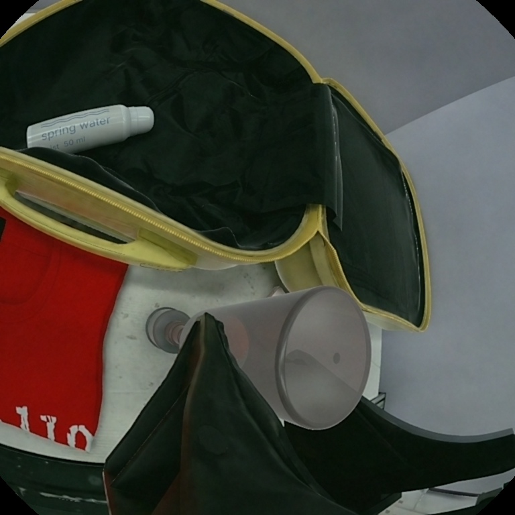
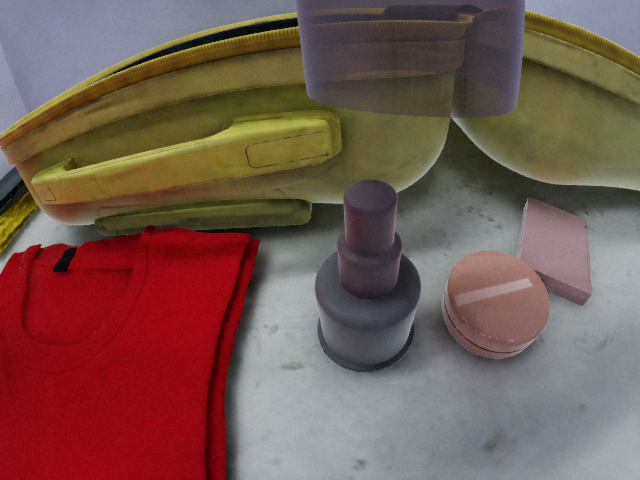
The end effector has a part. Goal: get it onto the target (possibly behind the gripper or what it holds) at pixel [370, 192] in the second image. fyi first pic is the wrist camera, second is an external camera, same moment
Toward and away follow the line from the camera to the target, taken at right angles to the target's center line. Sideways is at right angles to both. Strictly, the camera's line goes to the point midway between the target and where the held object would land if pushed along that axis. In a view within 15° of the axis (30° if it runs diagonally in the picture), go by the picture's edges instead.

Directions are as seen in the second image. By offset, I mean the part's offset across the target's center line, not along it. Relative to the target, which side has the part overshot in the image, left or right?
Right
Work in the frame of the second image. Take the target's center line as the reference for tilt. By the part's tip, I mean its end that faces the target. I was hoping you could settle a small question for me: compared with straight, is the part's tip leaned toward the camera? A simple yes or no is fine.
Yes
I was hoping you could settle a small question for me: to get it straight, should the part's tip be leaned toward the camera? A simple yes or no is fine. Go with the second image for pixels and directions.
No
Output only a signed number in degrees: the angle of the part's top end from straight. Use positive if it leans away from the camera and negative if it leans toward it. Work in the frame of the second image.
4
